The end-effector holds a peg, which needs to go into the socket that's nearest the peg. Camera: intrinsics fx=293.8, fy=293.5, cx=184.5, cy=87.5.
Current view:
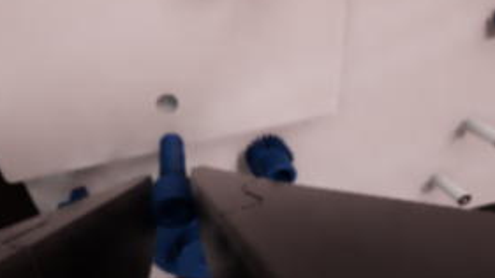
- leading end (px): [171, 142]
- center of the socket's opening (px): [167, 104]
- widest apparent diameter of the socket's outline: 22 px
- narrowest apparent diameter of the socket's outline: 19 px
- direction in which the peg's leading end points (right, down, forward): [-0.07, -0.49, 0.87]
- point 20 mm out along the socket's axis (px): [171, 131]
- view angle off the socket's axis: 28°
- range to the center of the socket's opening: 12.2 cm
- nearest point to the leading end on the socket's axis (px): [172, 137]
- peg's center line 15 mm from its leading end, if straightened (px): [176, 172]
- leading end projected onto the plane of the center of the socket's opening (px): [166, 108]

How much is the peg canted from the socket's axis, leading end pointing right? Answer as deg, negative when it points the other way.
4

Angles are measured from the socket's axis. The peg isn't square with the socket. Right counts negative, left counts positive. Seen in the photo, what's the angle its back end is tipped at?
4°

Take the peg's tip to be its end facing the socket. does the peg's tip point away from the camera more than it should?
no

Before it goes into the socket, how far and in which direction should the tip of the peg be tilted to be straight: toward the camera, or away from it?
4° away from the camera

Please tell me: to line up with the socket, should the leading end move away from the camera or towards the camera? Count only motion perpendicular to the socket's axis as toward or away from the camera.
towards

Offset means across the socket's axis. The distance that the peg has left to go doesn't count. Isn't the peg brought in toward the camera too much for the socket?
No

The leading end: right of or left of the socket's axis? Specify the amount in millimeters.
0.6 mm left
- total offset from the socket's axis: 1.9 mm
